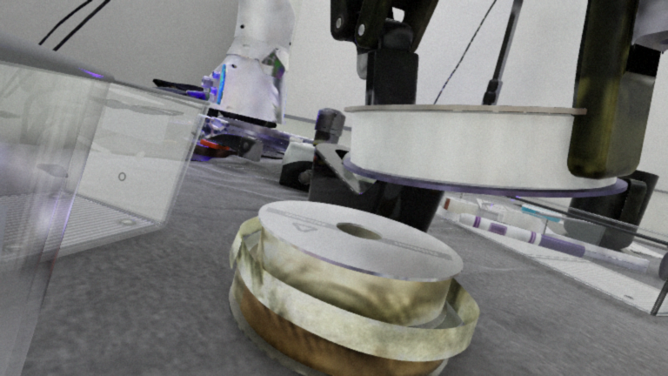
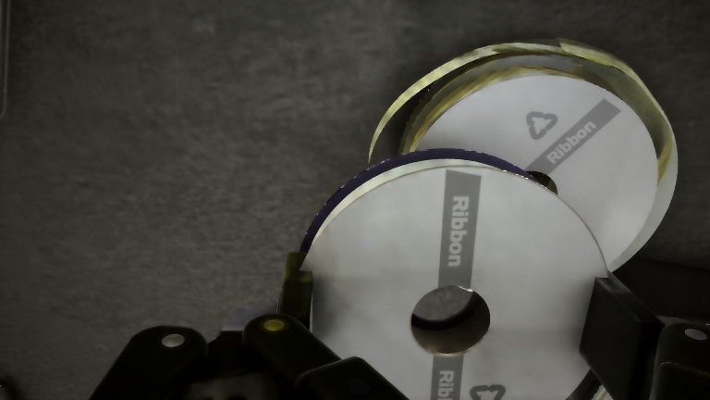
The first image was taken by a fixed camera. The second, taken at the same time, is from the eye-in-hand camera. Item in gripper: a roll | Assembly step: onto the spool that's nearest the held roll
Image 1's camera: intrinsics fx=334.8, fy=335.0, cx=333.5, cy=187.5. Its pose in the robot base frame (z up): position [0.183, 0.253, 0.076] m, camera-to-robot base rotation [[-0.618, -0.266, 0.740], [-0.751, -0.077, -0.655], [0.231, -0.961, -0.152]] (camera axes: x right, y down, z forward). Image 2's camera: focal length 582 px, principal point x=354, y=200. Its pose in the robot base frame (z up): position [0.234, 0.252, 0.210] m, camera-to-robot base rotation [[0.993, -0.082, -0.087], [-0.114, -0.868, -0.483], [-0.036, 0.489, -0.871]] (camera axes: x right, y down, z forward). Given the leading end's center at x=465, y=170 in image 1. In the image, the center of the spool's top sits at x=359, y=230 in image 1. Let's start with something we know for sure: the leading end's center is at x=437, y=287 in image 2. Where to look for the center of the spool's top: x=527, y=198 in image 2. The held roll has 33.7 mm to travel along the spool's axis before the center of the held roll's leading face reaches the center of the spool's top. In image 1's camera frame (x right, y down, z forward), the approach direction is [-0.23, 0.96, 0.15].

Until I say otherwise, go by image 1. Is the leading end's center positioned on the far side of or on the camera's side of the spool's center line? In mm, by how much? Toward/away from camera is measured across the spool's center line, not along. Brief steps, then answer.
Image 1: leading end at x=465, y=170, spool at x=359, y=230
Image 2: leading end at x=437, y=287, spool at x=527, y=198
Let g be the gap along the axis, d the offset away from image 1's camera, and s the offset to the right in image 1
s ≈ 31.1 mm
In image 1 it looks 28.5 mm out along the axis: 0.97 g + 0.25 d - 0.03 s = 28.5
In image 2 it looks 13.6 mm out along the axis: 0.53 g + 0.82 d + 0.2 s = 13.6
Solving: g = 33.6 mm, d = -12.7 mm
Answer: 12.7 mm to the camera's side

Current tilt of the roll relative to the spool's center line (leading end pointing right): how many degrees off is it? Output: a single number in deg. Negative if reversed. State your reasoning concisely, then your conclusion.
Leading end at x=465, y=170
10 mm back along its center line: x=469, y=141
If it were straight, that would be at x=474, y=141
The difference has a component of 5.7 px left
At about 3.18 px/mm, that's 5.7 / 3.18 = 1.8 mm
Its rear end leans asin(1.8 / 10) = 10° that way, so its leading end points right
Answer: 10

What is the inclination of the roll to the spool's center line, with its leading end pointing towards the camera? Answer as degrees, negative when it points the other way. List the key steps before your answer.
If it were straight, the roll would be seen about 89° from end-on
It's seen about 83° from end-on
Its rear end leans 89 - 83 = 6° towards the camera, so its leading end points away from the camera
Answer: -6
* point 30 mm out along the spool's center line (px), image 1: x=378, y=158
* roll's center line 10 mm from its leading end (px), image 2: x=443, y=304
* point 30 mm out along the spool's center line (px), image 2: x=550, y=249
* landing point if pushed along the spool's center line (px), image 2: x=428, y=226
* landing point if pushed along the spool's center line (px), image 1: x=437, y=263
